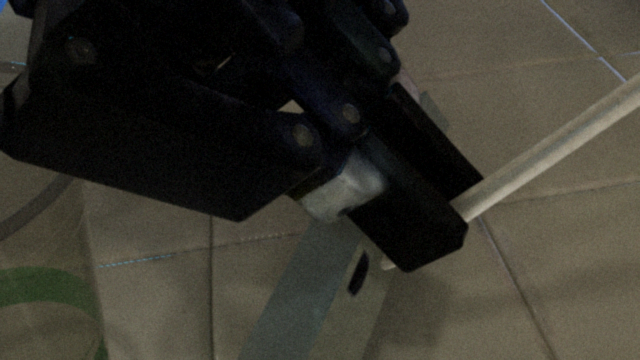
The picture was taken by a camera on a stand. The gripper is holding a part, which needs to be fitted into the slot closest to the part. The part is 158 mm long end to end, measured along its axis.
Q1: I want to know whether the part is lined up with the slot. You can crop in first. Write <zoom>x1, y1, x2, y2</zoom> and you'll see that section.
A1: <zoom>270, 90, 530, 350</zoom>
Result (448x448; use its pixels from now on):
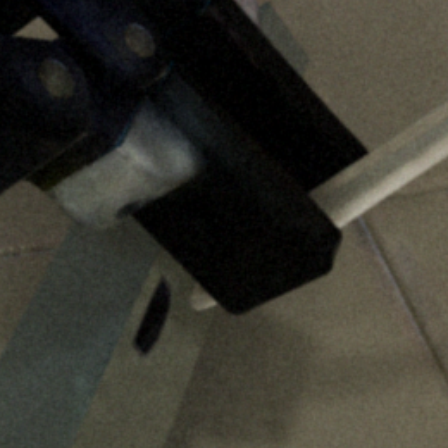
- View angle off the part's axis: 48°
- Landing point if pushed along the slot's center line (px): [180, 304]

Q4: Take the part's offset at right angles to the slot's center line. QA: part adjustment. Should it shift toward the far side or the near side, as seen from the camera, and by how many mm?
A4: Near side, 8 mm

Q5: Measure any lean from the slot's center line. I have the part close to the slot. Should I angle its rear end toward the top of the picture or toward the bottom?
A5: Bottom

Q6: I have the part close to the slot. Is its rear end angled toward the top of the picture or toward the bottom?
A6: Top

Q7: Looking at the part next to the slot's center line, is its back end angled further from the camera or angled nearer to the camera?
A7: Nearer

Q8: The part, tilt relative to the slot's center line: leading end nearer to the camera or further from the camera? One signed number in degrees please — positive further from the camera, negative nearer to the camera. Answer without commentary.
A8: 8
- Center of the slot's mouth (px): [154, 318]
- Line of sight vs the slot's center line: 53°
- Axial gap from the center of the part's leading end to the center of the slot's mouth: 3 mm
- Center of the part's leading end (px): [192, 300]
